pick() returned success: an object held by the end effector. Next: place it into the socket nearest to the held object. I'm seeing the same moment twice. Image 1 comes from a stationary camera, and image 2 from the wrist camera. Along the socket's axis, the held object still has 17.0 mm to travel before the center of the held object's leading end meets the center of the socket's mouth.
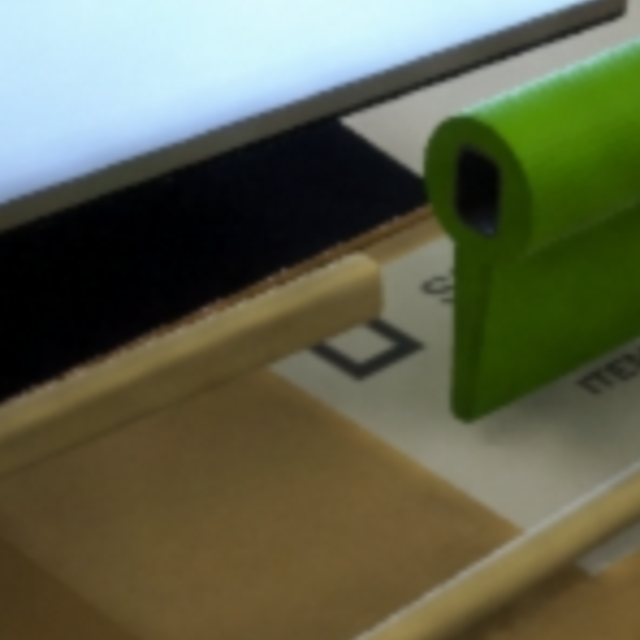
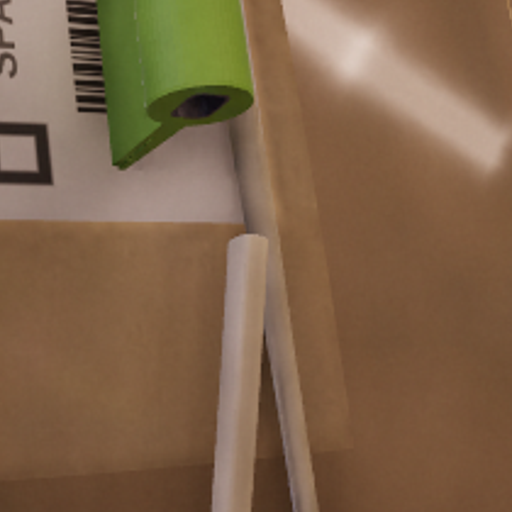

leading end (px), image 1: (372, 283)
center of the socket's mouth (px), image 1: (477, 191)
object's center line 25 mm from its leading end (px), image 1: (110, 394)
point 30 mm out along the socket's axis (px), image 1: (215, 307)
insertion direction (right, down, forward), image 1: [0.72, -0.40, 0.56]
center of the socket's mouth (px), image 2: (200, 106)
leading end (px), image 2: (248, 238)
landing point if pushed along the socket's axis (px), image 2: (231, 110)
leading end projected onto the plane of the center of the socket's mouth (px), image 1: (515, 218)
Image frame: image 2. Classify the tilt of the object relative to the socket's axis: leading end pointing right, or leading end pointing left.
right
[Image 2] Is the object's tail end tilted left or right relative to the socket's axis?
left
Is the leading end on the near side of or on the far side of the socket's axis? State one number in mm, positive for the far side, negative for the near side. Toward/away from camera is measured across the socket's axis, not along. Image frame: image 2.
2.9
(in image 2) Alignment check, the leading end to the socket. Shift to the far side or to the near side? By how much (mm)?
near side, 2.9 mm
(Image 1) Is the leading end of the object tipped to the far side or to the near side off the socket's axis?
near side
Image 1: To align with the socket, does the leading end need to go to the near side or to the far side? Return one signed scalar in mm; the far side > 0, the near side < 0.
3.2
